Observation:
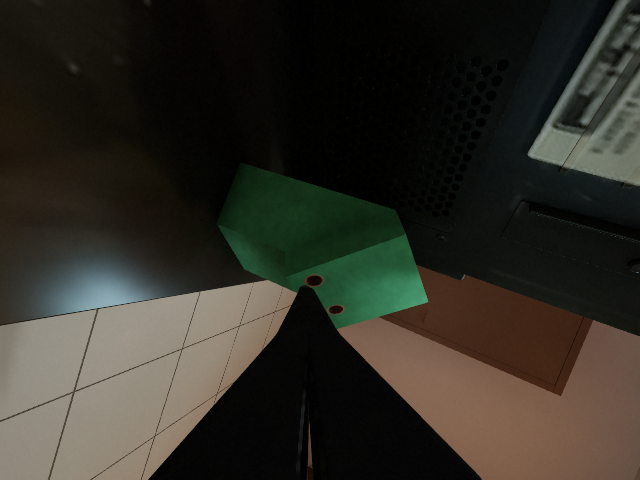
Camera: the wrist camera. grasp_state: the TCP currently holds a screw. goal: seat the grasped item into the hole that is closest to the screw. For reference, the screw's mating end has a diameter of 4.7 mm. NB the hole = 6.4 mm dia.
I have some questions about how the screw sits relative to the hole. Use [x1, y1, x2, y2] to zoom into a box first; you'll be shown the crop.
[240, 220, 340, 320]
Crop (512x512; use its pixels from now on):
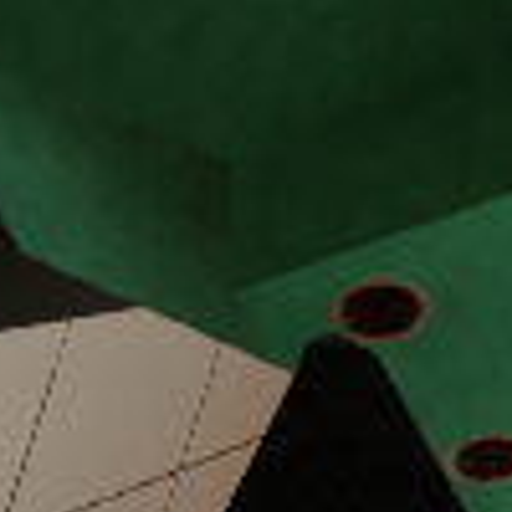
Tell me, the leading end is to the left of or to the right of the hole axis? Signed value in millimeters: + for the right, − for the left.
-3.9
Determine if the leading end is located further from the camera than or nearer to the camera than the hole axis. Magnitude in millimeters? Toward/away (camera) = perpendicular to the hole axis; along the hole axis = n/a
1.9 mm further
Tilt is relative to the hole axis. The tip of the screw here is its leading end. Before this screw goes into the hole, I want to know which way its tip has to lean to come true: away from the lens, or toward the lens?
Toward the lens
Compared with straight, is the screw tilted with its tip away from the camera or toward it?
It's tilted with its tip away from the camera.
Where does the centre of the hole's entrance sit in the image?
(379,311)
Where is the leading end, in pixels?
(332,355)
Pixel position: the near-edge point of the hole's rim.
(378,283)
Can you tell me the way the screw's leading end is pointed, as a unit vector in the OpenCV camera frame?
[-0.05, -0.40, 0.91]
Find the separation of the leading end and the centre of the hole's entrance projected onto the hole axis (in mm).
2.6
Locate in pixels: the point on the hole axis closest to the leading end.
(381,337)
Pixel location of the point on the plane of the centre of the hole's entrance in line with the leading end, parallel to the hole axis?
(331,329)
